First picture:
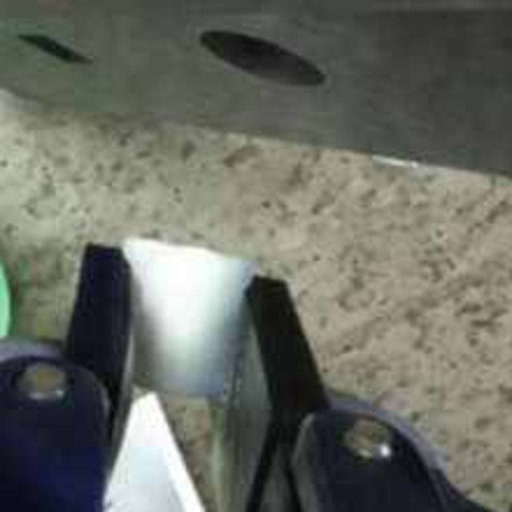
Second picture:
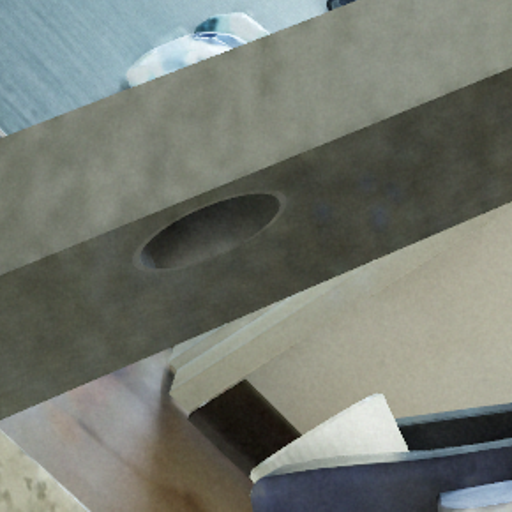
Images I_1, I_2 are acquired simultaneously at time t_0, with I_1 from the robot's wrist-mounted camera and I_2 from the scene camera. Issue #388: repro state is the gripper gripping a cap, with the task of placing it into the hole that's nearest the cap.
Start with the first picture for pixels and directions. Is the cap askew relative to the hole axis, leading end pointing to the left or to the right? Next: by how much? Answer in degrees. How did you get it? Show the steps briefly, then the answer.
Leading end at (190, 249)
10 mm back along its center line: (177, 319)
If it were straight, that would be at (165, 315)
The difference has a component of 12.9 px to the right
At about 7.12 px/mm, that's 12.9 / 7.12 = 1.8 mm
Its back end leans asin(1.8 / 10) = 10° that way, so its leading end points to the left
So: 10° left

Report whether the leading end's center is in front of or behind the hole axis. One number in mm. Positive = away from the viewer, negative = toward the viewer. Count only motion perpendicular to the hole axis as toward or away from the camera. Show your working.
The first picture: leading end at (190, 249), hole at (261, 60)
The second picture: leading end at (314, 431), hole at (210, 232)
Let g be the gap along the axis, d the offset away from the first picture's camera, and s the offset to the right in the first picture
s ≈ 0.0 mm
In the first picture it looks 28.2 mm out along the axis: 0.96 g + 0.26 d = 28.2
In the second picture it looks 2.1 mm across the axis (right is positive): -0.8 d + 0.6 s = 2.1
Solving: g = 30.1 mm, d = -2.6 mm
So: -2.6

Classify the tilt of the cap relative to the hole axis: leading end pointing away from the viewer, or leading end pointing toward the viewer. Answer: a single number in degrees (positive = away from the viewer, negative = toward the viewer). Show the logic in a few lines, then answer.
If it were straight, the cap would be seen about 89° from end-on
It's seen about 88° from end-on
Its back end leans 89 - 88 = 1° toward the viewer, so its leading end points away from the viewer
So: 1
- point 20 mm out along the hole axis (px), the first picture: (214, 185)
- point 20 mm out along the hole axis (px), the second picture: (269, 368)
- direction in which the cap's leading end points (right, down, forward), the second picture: [-0.52, -0.83, 0.22]
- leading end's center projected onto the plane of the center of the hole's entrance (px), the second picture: (224, 222)
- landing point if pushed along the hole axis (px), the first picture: (263, 55)
